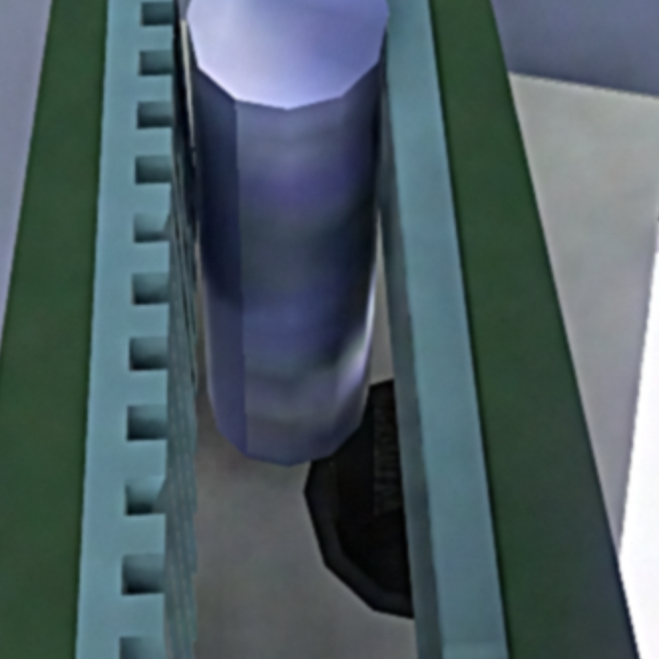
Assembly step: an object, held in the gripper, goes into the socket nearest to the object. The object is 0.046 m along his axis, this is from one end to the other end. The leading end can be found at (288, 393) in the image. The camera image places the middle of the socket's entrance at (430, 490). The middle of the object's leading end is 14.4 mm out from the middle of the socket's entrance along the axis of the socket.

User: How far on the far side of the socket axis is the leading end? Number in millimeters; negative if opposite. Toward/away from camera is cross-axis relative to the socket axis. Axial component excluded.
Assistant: 0

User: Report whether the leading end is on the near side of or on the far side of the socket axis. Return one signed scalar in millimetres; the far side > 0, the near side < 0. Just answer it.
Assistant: 0

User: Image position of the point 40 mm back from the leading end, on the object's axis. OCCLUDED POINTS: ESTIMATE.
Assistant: (283, 56)

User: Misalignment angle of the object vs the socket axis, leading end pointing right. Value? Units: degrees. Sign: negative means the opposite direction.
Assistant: -1.2

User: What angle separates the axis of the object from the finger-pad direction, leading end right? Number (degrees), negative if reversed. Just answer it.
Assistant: -1.3

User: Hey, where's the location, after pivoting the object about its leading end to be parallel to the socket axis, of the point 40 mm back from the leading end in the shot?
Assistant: (271, 33)

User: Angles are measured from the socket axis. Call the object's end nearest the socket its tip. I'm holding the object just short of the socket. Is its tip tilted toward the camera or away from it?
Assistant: Away from the camera.

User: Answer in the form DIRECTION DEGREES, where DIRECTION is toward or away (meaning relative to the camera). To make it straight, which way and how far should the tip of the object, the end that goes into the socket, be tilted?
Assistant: toward 2.7

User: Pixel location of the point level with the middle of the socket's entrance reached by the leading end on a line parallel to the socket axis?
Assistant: (293, 495)
